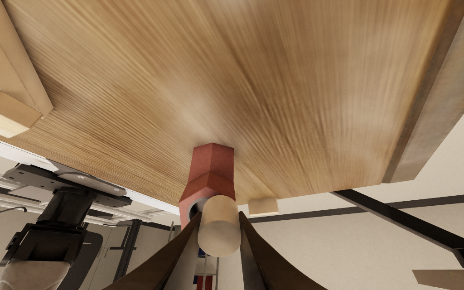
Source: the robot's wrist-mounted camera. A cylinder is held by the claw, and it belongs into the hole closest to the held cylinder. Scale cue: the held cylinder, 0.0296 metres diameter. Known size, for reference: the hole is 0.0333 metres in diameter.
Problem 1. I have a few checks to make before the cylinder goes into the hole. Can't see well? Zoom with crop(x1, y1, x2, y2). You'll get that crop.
crop(160, 160, 270, 270)
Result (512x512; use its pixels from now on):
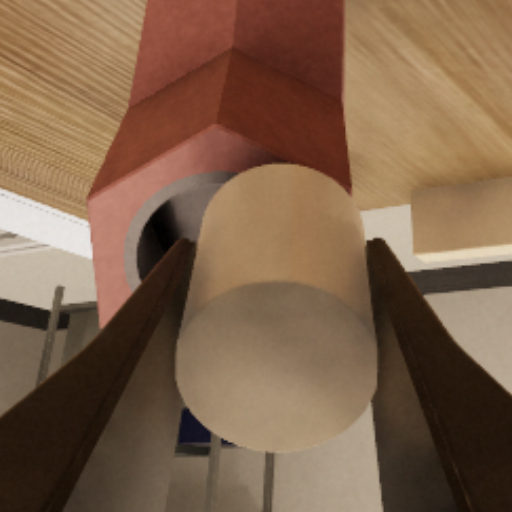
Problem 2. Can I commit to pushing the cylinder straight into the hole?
Not yet. Move the cylinder 10 mm to the left and 11 mm away from the viewer. Then guide it straight in.
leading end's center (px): [283, 235]
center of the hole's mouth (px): [223, 261]
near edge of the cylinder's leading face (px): [291, 161]
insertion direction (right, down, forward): [-0.04, -0.24, 0.97]
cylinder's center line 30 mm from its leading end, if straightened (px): [278, 366]
